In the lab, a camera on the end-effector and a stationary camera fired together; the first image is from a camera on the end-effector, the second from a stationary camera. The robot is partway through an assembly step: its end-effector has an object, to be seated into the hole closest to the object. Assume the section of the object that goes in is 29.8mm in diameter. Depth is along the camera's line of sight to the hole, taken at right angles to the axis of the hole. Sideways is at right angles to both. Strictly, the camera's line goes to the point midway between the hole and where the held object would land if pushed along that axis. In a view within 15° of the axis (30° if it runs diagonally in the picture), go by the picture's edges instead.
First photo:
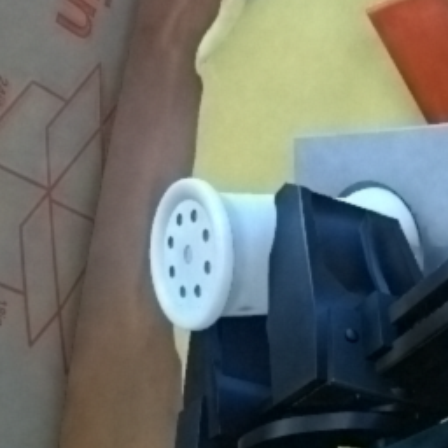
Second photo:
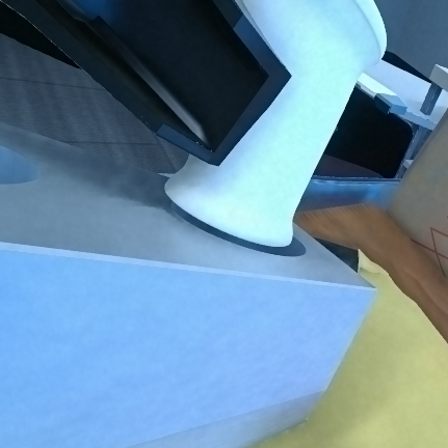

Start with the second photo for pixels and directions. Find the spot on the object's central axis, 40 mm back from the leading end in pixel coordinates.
(303, 45)
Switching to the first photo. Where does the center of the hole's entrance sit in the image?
(370, 249)
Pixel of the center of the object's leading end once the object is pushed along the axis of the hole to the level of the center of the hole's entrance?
(381, 249)
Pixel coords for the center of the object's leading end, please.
(374, 250)
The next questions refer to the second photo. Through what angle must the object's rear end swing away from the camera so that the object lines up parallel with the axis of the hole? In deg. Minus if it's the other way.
3.2
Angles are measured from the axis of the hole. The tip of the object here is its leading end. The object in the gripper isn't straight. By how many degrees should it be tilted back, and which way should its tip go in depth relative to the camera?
3.2°, tip toward the camera
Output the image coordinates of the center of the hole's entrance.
(247, 227)
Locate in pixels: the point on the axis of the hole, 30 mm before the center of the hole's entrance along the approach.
(283, 110)
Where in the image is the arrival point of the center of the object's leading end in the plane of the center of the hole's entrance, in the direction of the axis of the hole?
(233, 224)
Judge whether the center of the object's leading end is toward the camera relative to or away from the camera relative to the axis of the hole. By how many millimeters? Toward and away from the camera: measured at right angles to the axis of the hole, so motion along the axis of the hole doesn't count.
toward, 1.7 mm
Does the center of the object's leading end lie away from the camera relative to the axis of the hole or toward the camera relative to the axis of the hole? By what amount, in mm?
toward, 1.7 mm
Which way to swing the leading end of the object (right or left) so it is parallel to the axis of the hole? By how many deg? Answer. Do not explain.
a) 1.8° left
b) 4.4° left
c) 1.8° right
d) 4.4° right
d
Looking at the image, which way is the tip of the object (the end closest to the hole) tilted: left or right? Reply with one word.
left
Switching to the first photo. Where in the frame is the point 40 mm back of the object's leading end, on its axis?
(224, 254)
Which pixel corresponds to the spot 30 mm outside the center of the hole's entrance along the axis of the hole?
(268, 264)
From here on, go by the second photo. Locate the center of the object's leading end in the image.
(235, 215)
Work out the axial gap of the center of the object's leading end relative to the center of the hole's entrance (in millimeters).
2.4 mm
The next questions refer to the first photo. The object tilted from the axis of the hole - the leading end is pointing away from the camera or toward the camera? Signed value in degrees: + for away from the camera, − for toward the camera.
-1.8
